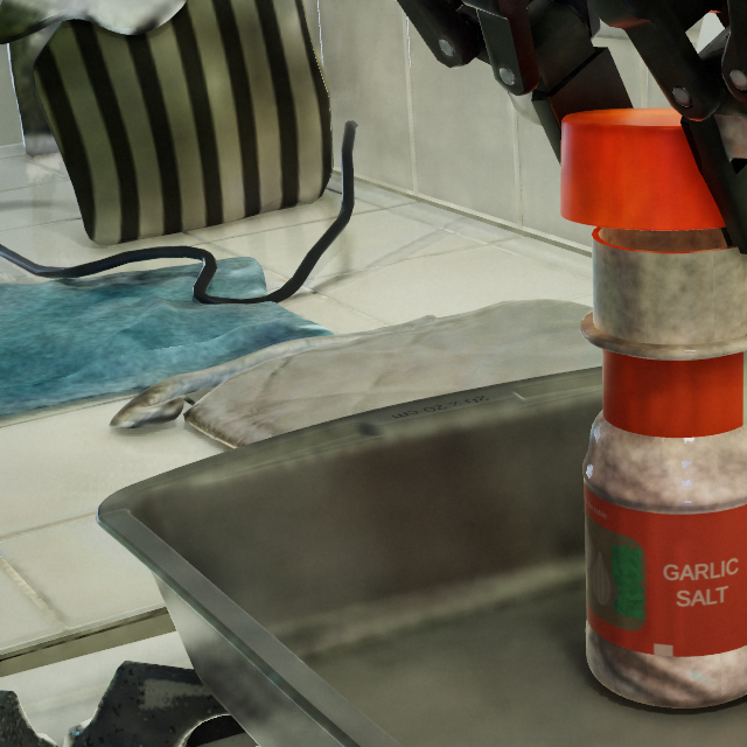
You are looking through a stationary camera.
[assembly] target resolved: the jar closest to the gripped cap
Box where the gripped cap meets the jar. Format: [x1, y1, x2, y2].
[397, 10, 747, 360]
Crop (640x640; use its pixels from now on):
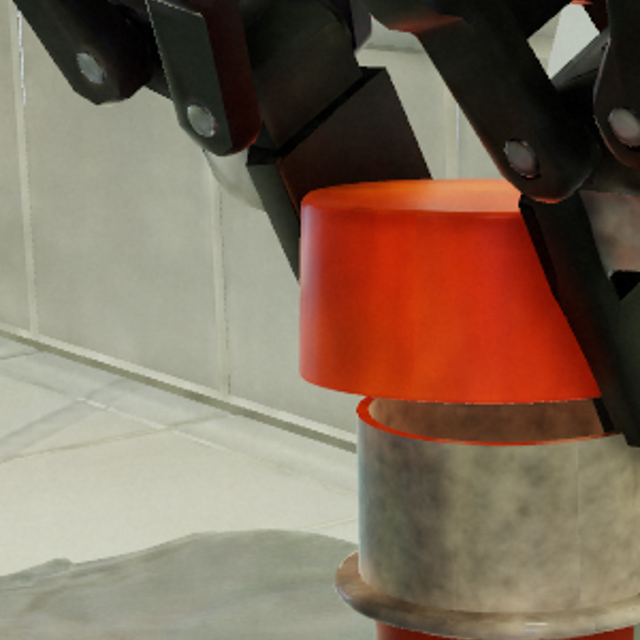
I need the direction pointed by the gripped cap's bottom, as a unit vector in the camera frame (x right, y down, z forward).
[0.01, 0.97, 0.23]
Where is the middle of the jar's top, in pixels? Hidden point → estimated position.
[511, 404]
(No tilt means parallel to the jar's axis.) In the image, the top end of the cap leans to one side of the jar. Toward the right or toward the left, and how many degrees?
Toward the right, 3°
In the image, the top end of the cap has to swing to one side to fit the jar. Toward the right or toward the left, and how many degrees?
Toward the left, 3°
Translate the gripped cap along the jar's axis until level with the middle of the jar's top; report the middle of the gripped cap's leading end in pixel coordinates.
[475, 403]
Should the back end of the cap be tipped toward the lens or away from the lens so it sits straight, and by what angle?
Toward the lens, 5°
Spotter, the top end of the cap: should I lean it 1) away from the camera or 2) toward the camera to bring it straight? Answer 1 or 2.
2
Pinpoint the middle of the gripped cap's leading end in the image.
[474, 376]
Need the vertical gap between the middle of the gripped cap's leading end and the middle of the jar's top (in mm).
3.4 mm
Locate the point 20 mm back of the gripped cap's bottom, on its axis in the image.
[478, 214]
